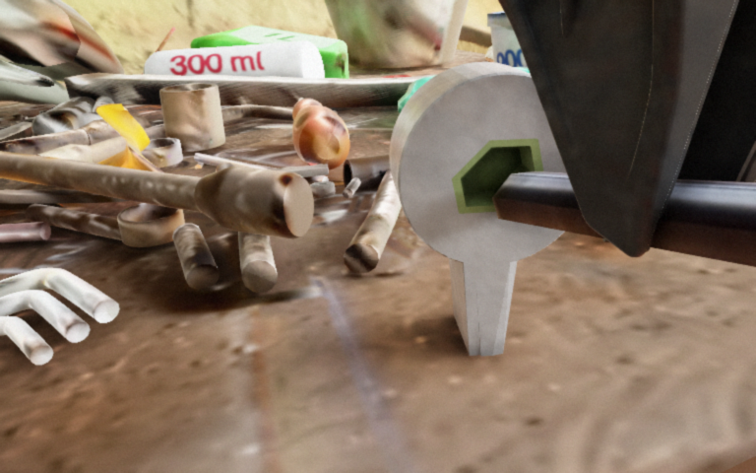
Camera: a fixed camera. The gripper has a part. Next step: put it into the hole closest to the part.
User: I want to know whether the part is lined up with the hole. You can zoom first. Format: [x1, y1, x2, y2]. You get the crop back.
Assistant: [430, 90, 590, 250]
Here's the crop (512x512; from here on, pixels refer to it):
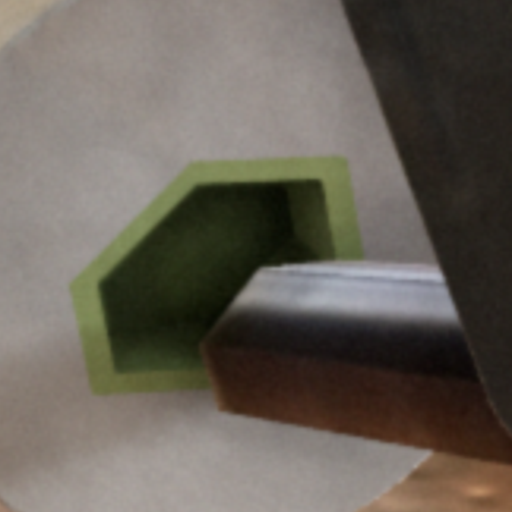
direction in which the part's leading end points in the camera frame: [-0.36, -0.13, 0.92]
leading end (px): (270, 333)
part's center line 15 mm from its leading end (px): (406, 347)
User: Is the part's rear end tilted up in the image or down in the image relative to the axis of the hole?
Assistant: up
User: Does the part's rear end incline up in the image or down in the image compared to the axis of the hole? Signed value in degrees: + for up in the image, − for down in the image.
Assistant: 14
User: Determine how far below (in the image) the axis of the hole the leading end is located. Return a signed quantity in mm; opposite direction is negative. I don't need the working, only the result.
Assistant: 3.6
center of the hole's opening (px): (218, 277)
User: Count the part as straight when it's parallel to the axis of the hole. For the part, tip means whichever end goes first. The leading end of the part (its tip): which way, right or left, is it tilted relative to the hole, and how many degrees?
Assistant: Left, 17°
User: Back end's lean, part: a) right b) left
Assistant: a
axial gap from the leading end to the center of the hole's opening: 2.5 mm
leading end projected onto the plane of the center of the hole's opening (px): (260, 322)
